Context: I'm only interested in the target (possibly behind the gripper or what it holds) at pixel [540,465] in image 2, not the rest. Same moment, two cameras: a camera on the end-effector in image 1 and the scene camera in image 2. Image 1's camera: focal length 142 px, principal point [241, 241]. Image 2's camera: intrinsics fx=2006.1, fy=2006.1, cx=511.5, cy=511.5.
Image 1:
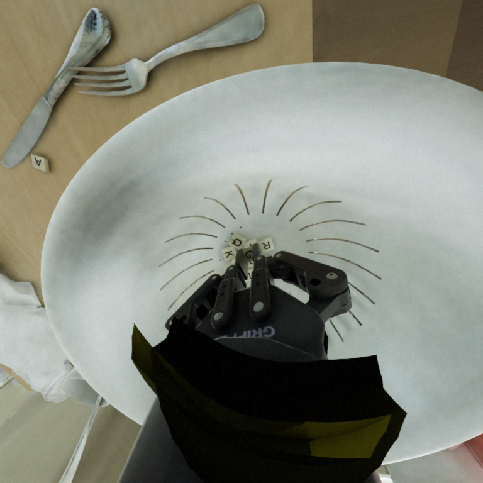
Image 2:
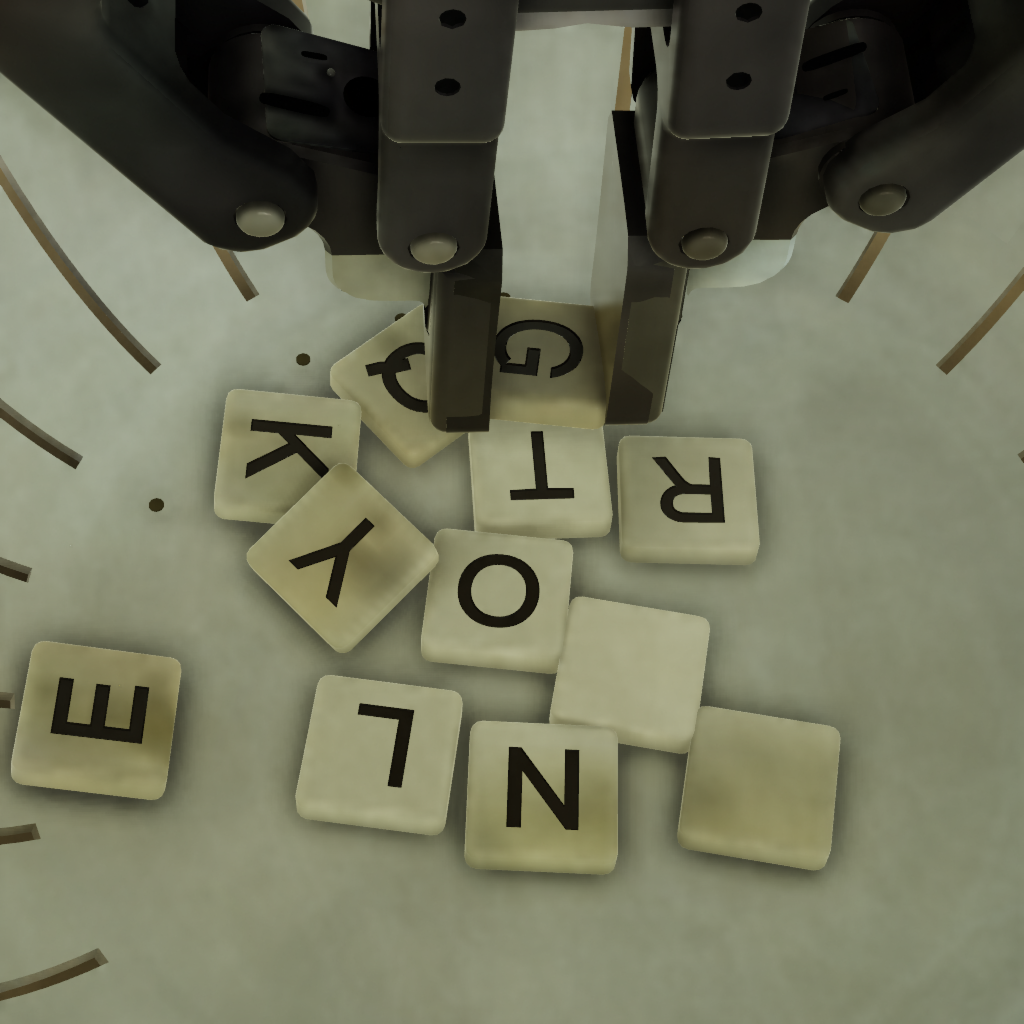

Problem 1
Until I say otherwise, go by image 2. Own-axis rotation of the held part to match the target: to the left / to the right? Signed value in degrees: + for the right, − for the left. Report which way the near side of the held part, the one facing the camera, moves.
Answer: 10
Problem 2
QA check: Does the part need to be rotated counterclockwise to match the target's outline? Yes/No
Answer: Yes
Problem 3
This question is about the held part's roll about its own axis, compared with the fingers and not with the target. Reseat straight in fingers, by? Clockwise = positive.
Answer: -10°
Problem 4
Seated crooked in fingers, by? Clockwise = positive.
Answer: +10°
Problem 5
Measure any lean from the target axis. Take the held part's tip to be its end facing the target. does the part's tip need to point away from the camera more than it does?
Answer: yes
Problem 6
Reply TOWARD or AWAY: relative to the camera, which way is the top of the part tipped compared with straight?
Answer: AWAY
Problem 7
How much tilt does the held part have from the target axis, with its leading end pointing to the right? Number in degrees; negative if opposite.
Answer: 1
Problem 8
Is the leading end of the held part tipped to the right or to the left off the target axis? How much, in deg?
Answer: Right, 1 degree
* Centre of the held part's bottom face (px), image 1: [250, 253]
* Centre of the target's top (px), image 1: [251, 247]
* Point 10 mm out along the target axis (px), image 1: [251, 250]
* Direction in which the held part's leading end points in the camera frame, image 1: [0.13, -0.22, 0.97]
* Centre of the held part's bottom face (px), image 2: [537, 373]
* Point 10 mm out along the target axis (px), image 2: [544, 422]
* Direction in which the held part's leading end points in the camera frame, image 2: [-0.04, 0.66, 0.75]
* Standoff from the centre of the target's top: 20 mm
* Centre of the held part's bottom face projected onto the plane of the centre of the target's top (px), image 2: [529, 461]
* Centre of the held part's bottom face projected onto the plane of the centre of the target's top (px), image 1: [250, 247]
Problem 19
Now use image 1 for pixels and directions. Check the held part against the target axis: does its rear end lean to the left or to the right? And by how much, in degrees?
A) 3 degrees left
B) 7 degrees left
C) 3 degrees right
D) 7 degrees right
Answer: A
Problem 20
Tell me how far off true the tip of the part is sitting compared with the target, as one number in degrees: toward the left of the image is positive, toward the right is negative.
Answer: -3°
